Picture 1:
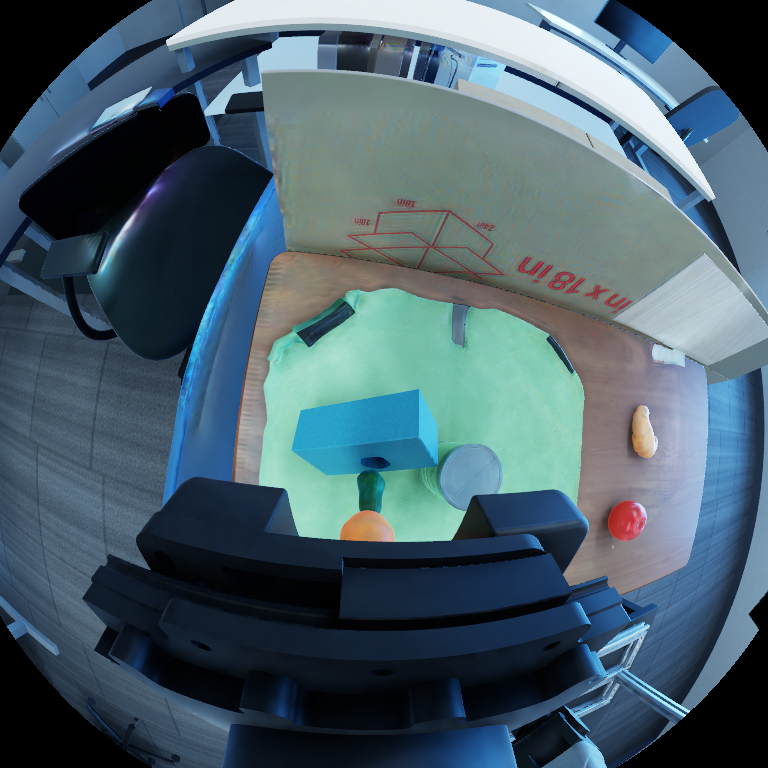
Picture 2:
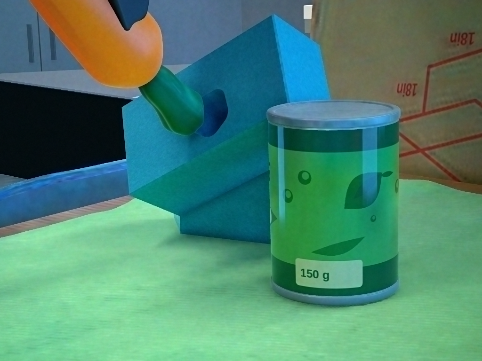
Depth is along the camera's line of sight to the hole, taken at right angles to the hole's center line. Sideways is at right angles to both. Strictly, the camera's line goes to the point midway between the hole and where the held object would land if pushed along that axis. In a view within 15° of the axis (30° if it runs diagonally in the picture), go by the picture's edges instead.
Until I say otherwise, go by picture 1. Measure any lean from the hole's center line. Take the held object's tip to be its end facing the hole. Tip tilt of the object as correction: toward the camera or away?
As correction, the tip should be tilted 18° toward the camera.

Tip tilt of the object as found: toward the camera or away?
As found, the tip is tilted 18° away from the camera.

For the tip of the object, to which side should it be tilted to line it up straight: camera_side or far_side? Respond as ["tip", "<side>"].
["tip", "camera_side"]

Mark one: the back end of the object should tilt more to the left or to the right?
left

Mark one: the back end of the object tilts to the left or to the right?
right

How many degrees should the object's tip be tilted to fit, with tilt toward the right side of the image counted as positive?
2°

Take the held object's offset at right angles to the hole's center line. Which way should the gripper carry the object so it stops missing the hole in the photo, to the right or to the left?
It should carry it to the right.

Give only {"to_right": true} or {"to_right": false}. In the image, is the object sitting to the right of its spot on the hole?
{"to_right": false}

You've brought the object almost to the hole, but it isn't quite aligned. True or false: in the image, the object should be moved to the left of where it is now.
False

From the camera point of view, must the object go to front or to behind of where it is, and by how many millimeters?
To front, 6.4 mm

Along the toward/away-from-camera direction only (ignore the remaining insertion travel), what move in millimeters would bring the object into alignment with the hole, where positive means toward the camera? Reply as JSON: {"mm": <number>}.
{"mm": 6.4}
